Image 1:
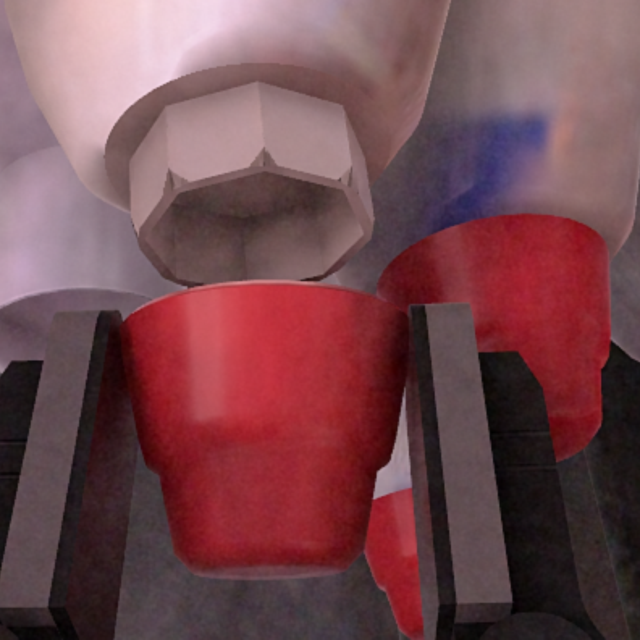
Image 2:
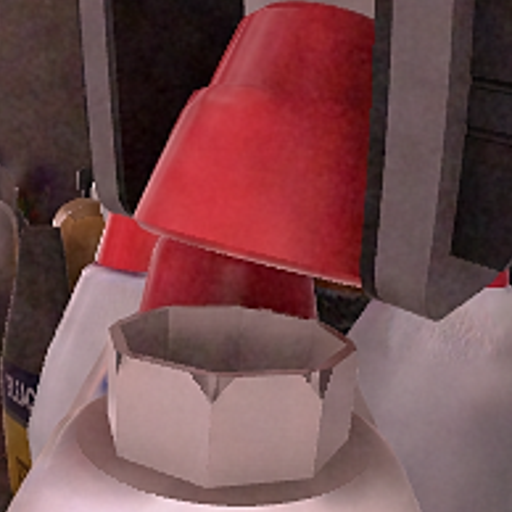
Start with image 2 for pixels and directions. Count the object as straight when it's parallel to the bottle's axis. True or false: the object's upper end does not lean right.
false
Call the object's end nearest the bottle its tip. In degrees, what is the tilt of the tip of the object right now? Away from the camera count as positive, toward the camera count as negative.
-5°
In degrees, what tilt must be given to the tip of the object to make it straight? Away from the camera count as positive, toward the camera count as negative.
+5°
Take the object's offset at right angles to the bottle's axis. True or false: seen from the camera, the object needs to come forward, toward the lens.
True
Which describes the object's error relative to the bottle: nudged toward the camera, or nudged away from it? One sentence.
It's nudged away from the camera.
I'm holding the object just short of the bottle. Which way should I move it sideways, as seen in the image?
Left.
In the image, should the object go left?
Yes
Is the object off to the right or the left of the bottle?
It's off to the right.
